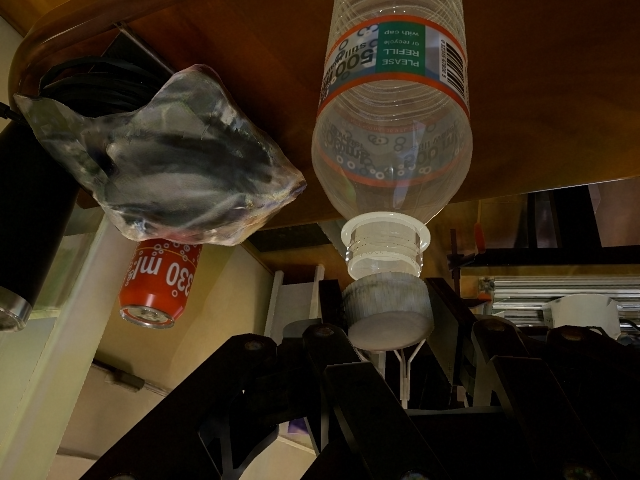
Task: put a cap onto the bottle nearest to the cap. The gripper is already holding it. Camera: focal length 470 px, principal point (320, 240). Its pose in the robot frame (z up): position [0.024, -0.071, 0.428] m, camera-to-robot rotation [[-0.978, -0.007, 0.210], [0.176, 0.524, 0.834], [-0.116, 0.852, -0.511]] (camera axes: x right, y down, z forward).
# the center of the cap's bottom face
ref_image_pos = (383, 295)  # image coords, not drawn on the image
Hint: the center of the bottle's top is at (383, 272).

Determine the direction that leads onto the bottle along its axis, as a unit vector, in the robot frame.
[0.00, 0.00, -1.00]

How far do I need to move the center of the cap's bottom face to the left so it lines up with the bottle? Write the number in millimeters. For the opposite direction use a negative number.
0.4

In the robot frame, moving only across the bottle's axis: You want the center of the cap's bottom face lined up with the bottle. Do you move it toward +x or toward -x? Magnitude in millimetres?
-x, 0.1 mm

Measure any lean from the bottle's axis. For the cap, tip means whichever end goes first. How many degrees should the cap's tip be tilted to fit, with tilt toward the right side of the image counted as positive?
11°

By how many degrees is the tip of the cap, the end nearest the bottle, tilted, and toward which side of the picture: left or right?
11° to the left

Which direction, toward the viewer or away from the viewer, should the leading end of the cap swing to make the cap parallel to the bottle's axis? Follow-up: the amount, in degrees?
toward, 6 degrees

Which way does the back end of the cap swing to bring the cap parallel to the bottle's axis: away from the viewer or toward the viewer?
away

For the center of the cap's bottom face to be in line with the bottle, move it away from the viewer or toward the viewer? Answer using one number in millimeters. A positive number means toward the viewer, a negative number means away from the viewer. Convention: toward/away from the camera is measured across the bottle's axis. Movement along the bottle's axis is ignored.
5.4

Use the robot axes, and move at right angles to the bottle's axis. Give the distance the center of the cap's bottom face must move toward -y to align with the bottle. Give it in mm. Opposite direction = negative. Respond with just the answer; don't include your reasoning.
5.4
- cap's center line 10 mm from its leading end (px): (387, 320)
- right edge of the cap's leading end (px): (426, 290)
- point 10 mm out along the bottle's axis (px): (382, 299)
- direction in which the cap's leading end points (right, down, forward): [-0.07, -0.78, 0.62]
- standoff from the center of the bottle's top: 6.0 mm
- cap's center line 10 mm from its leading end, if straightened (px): (382, 321)
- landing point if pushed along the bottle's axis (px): (384, 279)
